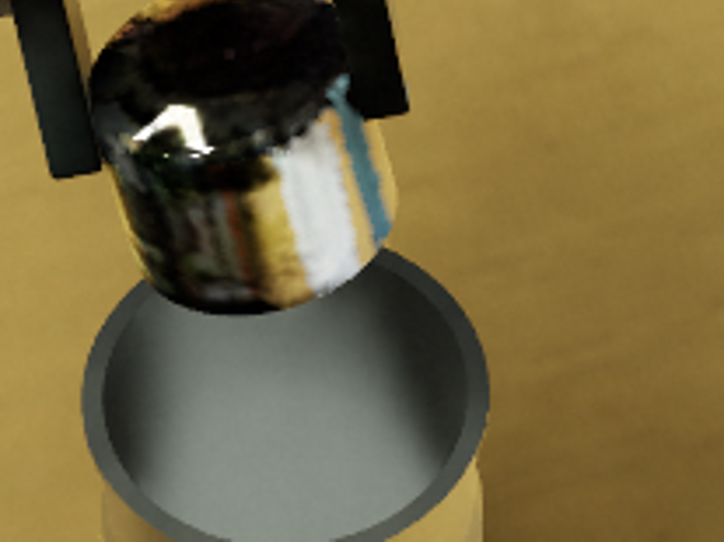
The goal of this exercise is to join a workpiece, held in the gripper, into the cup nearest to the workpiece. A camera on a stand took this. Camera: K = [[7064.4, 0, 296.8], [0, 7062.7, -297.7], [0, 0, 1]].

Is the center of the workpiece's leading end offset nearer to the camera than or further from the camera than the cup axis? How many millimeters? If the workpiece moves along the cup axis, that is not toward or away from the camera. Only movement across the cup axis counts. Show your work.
Lower end at (265, 223), cup at (285, 396)
Gap along the axis ≈ 32.7 mm
Pushed straight in, it lands at (274, 360)
Its miss has a component of 36.5 px further from the camera
Scale that way ≈ 5.8 px/mm
Offset = 36.5 / 5.8 = 6.3 mm
So: 6.3 mm further

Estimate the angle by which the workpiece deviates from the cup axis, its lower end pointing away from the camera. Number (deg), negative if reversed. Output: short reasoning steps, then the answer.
If it were straight, the workpiece would be seen about 37° from end-on
It's seen about 49° from end-on
Its upper end leans 49 - 37 = 12° further from the camera, so its lower end points nearer to the camera
So: -12

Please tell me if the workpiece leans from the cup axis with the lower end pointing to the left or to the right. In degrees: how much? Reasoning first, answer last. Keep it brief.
Lower end at (265, 223)
30 mm back along its center line: (216, 63)
If it were straight, that would be at (257, 90)
The difference has a component of 39.7 px to the left
At about 7.39 px/mm, that's 39.7 / 7.39 = 5.4 mm
Its upper end leans asin(5.4 / 30) = 10° that way, so its lower end points to the right
So: 10° right
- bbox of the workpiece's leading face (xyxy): [133, 130, 397, 318]
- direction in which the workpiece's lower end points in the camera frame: [0.22, 0.77, 0.60]
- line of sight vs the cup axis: 35°
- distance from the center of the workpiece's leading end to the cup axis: 6.4 mm
